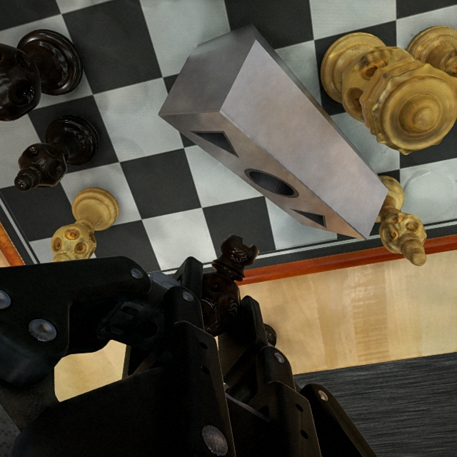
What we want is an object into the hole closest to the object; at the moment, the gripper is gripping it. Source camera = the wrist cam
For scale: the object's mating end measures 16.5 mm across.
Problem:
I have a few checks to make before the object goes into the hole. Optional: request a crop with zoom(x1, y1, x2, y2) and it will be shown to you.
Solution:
zoom(170, 110, 400, 340)
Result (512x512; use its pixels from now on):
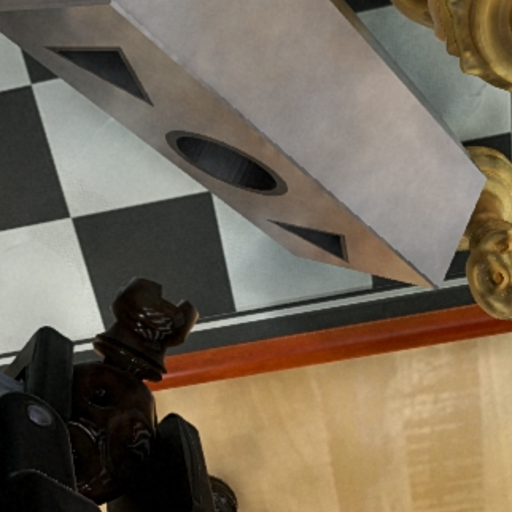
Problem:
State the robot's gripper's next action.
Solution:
Tilt the object's back end 9° away from the camera, pivoting on its leading end. Then push it straight in.
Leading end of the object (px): (162, 295)
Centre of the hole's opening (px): (225, 164)
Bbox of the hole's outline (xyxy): [175, 136, 276, 190]
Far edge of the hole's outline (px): (219, 177)
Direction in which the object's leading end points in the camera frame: [0.45, -0.85, 0.28]
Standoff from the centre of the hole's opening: 29.5 mm
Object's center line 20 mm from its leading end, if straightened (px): (118, 387)
